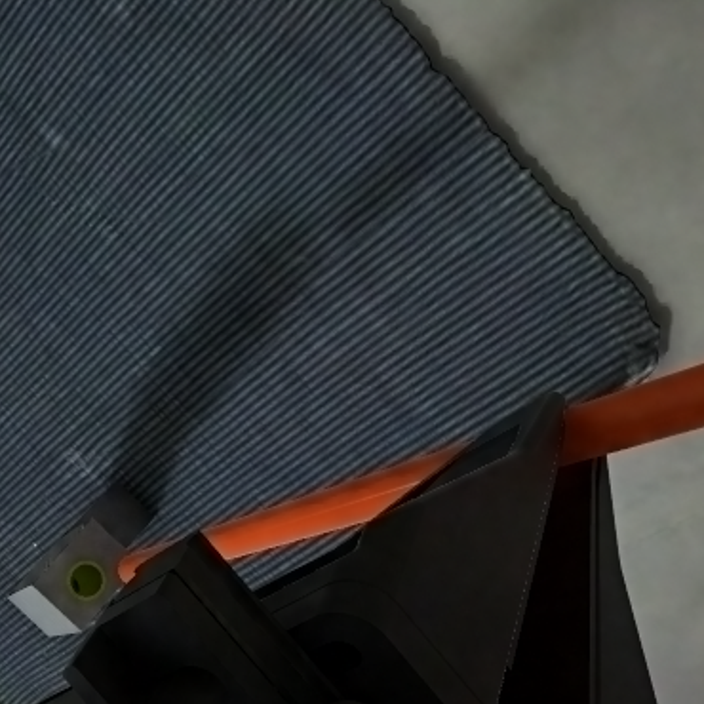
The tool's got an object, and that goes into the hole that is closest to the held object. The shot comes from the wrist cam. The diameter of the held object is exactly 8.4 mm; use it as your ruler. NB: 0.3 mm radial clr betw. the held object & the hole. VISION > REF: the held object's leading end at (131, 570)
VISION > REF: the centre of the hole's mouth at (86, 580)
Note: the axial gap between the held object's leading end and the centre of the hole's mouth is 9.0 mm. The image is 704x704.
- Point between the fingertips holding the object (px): (549, 438)
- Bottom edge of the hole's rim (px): (86, 596)
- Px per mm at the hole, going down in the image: 3.6
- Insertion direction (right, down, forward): [-0.23, 0.26, 0.94]
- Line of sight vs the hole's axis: 11°
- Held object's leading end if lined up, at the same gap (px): (92, 578)
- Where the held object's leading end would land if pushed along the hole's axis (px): (125, 572)

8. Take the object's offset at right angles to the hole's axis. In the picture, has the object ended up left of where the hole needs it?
No

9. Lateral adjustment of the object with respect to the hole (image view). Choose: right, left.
Left

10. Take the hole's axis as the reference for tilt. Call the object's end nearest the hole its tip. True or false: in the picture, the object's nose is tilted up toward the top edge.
False

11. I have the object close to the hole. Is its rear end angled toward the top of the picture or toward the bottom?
Top

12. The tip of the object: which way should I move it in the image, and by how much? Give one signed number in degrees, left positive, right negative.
-13°

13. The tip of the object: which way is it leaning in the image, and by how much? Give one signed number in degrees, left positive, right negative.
13°

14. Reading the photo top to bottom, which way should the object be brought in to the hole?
Toward the bottom

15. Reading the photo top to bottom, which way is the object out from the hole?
Toward the top
